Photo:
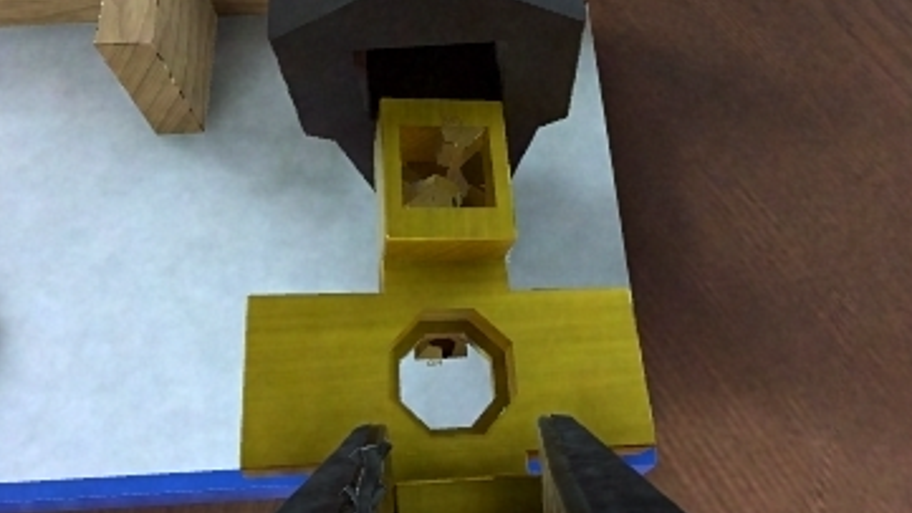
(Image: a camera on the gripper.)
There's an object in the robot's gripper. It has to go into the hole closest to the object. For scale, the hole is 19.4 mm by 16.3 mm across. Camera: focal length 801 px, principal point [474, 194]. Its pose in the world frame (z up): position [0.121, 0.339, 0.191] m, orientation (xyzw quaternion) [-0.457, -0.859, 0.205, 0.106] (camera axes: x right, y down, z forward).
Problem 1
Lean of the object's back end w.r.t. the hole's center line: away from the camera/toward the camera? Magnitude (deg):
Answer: 0°
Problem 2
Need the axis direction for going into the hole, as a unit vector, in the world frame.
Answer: [-0.79, -0.62, 0.00]
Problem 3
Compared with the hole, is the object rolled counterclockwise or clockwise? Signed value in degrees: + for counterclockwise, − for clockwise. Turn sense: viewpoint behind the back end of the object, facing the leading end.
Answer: -10
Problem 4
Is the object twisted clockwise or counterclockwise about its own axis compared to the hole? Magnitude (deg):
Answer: 10° clockwise
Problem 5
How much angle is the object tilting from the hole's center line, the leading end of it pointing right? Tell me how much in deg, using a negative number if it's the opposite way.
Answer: -1
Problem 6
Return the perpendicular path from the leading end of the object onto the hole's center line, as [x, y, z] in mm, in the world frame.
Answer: [0.0, 0.1, 5.1]
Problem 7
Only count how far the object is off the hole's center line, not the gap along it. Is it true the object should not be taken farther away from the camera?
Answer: Yes
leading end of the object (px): [435, 124]
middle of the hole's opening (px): [432, 83]
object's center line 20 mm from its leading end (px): [445, 259]
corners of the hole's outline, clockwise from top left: [351, 50], [507, 40], [503, 111], [367, 120]
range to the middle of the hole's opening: 10.8 cm
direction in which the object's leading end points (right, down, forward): [-0.08, -0.89, 0.44]
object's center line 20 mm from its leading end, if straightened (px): [443, 259]
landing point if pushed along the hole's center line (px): [434, 104]
